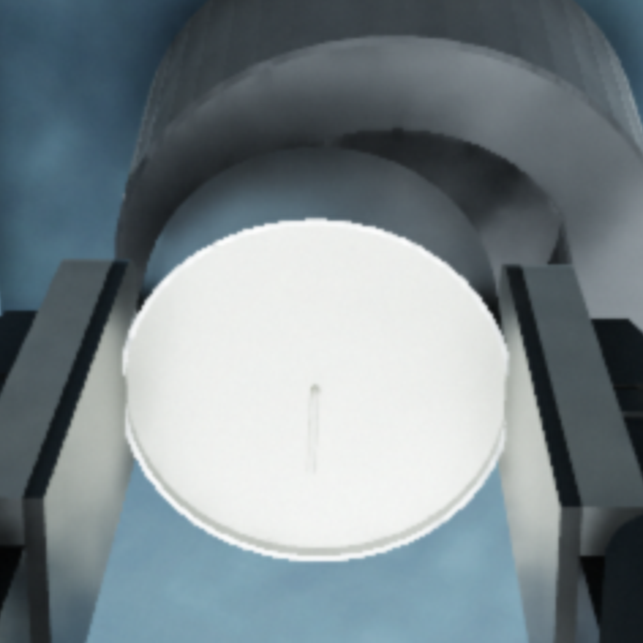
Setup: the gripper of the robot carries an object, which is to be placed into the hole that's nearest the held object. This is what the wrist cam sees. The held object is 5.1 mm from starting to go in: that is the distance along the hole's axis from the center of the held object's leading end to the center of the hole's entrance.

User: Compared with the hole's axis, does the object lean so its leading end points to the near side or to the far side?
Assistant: Far side
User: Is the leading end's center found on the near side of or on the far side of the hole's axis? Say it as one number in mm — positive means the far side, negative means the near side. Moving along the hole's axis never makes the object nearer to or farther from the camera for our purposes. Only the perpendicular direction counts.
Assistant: -0.4
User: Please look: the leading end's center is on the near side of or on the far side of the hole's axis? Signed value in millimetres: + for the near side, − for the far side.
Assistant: 0.4
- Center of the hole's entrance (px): [392, 274]
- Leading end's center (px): [319, 305]
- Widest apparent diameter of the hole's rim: 358 px
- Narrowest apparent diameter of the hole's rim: 273 px
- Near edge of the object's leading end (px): [318, 144]
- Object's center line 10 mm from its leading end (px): [317, 364]
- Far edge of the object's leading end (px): [320, 456]
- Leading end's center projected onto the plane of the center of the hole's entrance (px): [320, 271]
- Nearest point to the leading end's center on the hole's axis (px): [393, 308]
